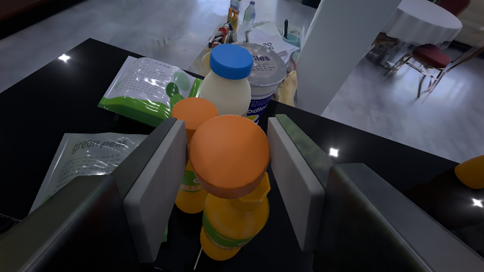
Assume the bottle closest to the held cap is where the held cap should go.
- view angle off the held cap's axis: 19 degrees
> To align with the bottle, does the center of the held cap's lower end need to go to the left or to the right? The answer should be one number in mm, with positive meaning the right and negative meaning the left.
12.6
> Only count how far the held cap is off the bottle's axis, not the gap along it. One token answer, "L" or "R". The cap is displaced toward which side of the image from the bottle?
L
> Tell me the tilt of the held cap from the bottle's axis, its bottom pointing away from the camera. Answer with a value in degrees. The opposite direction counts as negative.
13
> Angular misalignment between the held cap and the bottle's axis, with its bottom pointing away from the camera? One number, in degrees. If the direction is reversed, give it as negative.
13
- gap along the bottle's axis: 29.2 mm
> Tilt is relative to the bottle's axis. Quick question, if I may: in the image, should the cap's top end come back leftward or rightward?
It should come back 4° rightward.
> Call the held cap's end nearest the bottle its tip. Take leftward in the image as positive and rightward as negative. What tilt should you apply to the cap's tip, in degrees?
4°
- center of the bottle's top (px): (249, 181)
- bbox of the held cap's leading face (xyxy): [194, 132, 264, 199]
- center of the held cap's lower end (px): (230, 163)
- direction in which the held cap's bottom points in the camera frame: [-0.04, 0.45, 0.89]
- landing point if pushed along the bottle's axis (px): (222, 188)
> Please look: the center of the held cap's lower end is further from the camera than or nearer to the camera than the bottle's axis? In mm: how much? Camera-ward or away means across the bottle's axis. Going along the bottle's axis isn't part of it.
nearer, 10.9 mm
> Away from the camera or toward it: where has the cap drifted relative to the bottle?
Toward it
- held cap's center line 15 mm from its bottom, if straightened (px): (235, 145)
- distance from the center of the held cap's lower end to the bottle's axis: 16.6 mm
